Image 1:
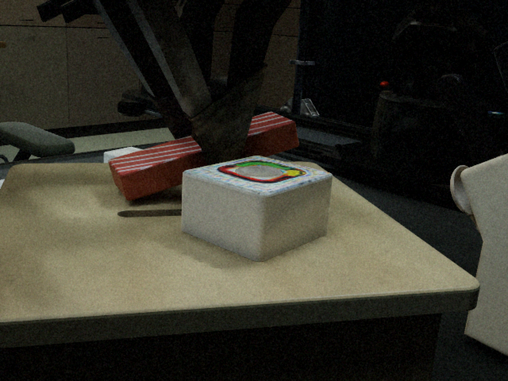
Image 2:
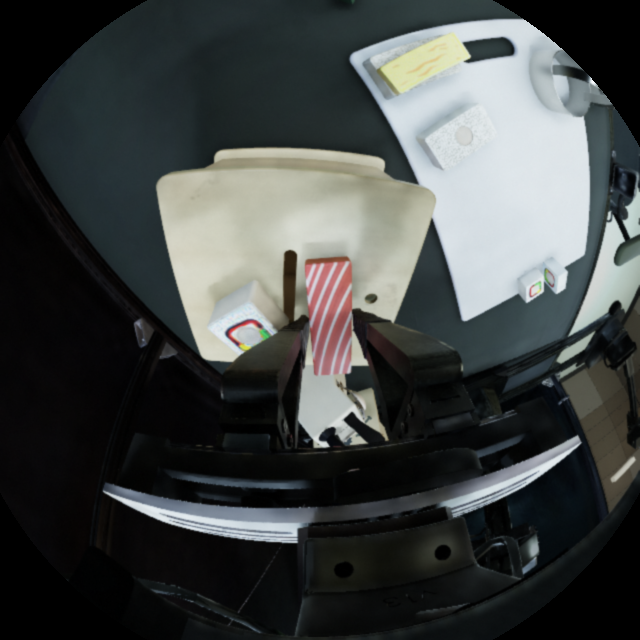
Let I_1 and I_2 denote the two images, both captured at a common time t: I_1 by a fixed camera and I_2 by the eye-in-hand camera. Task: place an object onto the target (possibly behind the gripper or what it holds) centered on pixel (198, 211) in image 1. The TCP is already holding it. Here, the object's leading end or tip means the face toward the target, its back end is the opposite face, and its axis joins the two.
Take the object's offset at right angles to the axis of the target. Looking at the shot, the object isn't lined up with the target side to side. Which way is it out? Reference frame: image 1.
Right

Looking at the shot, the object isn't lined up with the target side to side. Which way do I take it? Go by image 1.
Left

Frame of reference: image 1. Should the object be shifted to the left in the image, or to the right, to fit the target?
It should be shifted to the left.

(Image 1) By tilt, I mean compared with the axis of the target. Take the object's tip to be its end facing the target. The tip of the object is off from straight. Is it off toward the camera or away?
away

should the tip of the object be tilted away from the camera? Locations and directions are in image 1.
no

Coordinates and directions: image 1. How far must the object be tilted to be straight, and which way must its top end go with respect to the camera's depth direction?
5 degrees, top end away from the camera

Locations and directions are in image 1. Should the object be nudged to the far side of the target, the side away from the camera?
No

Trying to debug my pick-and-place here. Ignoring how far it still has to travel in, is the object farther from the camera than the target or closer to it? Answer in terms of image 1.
Farther

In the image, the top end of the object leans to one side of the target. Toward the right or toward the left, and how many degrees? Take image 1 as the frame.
Toward the left, 14°

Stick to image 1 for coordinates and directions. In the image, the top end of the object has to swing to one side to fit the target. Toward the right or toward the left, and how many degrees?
Toward the right, 14°

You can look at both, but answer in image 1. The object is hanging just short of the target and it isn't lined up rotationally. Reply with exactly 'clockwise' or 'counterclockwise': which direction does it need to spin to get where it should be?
clockwise

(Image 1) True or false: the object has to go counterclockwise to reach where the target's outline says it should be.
False.
